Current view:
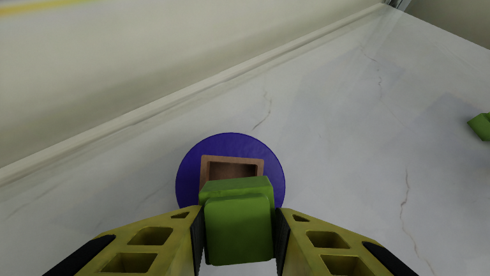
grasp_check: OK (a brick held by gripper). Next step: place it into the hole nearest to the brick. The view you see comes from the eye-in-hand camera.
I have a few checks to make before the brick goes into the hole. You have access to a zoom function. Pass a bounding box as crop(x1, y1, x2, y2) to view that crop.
crop(160, 130, 300, 270)
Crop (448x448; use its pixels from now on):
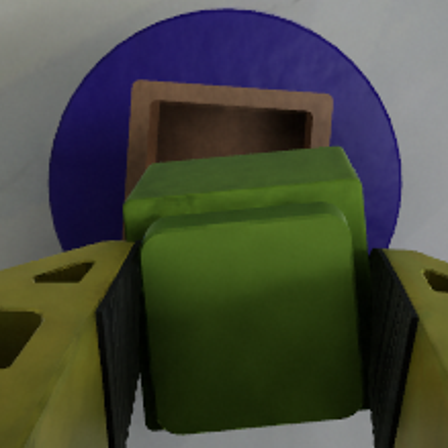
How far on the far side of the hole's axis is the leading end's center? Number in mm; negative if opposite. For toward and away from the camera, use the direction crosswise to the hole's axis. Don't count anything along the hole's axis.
2
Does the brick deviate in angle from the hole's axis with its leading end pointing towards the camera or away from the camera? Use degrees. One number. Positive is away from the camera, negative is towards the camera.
0
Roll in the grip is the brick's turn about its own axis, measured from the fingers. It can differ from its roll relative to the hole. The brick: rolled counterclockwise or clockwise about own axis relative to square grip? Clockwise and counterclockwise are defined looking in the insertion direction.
Counterclockwise
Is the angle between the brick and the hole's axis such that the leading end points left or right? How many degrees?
Right, 1 degree
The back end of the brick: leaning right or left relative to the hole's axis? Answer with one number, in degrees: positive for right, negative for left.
-1
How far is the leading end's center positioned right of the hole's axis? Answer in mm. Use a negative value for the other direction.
6
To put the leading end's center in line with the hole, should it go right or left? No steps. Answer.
Left
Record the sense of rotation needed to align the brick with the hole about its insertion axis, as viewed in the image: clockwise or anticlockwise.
clockwise
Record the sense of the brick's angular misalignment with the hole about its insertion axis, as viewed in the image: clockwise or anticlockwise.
anticlockwise
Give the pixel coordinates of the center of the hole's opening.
[226, 185]
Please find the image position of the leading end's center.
[254, 250]
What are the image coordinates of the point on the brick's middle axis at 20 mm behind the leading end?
[252, 310]
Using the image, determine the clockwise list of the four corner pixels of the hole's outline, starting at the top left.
[150, 99], [313, 111], [300, 269], [139, 258]
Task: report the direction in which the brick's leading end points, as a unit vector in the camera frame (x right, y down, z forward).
[-0.02, -0.05, 1.00]
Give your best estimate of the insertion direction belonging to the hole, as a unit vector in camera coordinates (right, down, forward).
[-0.03, -0.06, 1.00]
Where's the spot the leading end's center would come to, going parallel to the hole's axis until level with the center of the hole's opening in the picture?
[254, 194]
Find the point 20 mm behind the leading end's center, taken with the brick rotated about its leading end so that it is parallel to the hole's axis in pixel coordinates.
[254, 311]
